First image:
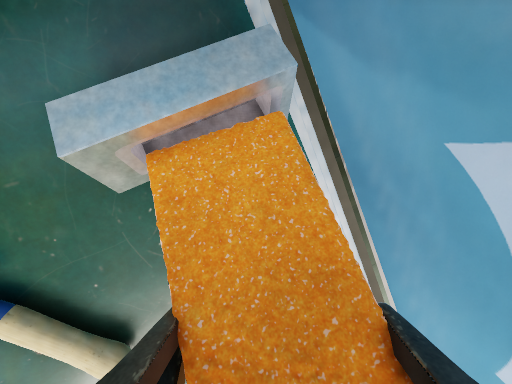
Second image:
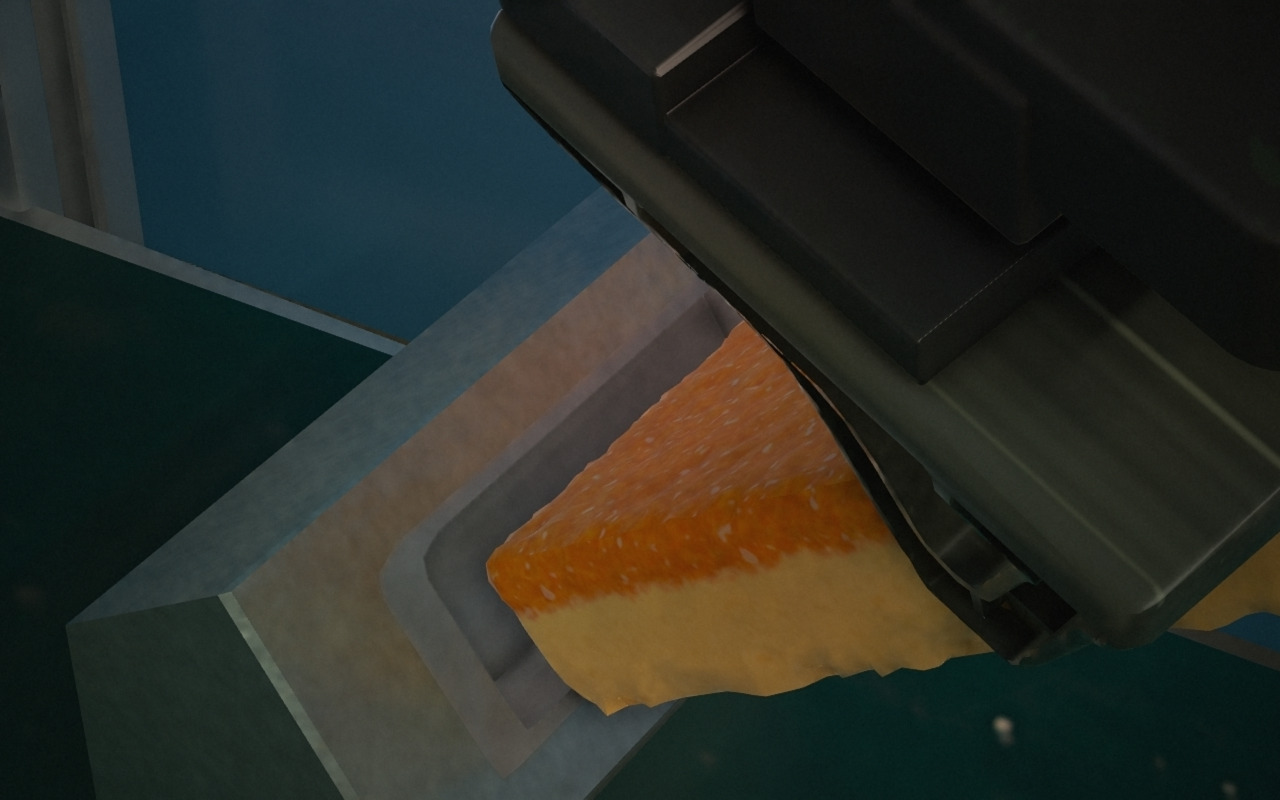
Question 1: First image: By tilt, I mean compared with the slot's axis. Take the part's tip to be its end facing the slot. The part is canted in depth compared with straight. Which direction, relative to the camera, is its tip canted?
Away from the camera
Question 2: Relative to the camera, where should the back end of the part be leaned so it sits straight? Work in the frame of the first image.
Away from the camera
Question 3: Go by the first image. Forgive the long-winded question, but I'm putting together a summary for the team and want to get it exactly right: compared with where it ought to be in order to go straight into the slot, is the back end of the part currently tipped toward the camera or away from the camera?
Toward
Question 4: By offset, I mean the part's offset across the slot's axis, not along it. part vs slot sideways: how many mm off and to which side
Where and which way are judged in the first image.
3 mm, right
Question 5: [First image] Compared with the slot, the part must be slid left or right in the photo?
Left
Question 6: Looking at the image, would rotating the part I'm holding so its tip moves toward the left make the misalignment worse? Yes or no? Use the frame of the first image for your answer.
No
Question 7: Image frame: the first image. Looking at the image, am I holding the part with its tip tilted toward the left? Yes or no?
No
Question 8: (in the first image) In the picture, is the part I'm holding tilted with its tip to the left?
No
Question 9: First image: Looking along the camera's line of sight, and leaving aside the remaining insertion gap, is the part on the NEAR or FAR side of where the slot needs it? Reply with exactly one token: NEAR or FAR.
FAR
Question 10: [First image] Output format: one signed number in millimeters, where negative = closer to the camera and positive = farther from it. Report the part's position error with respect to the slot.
3
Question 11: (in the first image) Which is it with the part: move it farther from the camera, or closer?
Move it closer to the camera, 3 mm.
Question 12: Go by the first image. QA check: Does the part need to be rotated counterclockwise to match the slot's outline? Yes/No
No
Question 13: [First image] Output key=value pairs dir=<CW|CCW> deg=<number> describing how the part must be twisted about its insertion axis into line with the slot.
dir=CW deg=2
